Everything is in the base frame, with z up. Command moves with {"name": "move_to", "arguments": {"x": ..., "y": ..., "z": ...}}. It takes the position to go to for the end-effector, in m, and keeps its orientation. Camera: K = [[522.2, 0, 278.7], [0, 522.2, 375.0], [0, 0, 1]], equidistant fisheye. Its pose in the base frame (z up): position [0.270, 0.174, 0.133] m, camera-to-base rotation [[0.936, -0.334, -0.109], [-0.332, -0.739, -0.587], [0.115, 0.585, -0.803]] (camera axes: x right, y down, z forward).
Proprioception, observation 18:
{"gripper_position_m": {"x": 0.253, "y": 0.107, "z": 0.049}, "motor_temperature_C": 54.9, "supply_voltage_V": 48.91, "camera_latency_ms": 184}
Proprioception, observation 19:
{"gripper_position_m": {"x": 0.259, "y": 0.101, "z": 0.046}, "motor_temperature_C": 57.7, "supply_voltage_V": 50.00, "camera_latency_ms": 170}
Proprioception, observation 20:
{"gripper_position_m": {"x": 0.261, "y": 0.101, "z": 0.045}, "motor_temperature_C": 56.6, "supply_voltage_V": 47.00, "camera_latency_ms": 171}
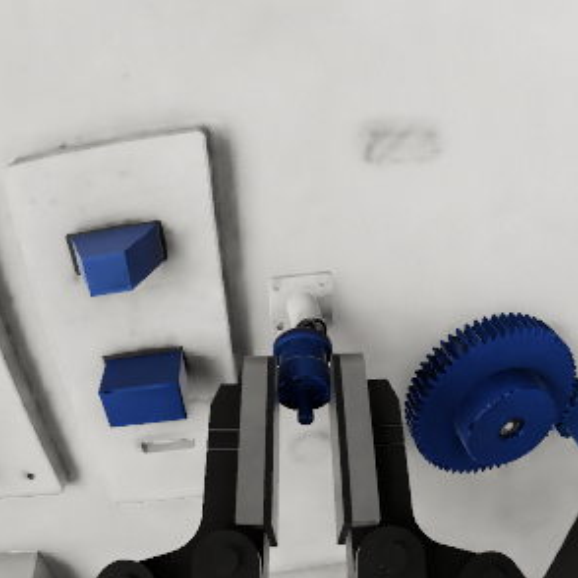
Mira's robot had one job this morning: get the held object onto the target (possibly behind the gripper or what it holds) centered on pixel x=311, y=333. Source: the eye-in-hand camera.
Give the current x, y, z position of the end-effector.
{"x": 0.261, "y": 0.101, "z": 0.045}

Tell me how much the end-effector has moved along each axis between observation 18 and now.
{"x": 0.008, "y": -0.006, "z": -0.004}

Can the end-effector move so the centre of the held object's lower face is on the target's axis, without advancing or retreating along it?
{"name": "move_to", "arguments": {"x": 0.264, "y": 0.101, "z": 0.045}}

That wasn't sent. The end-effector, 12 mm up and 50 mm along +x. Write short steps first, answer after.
Now at {"x": 0.261, "y": 0.101, "z": 0.045}
Move by {"x": 0.050, "y": 0.000, "z": 0.012}
x: 0.261 + 0.050 = 0.311
y: 0.101 + 0.000 = 0.101
z: 0.045 + 0.012 = 0.057
=> {"name": "move_to", "arguments": {"x": 0.311, "y": 0.101, "z": 0.057}}
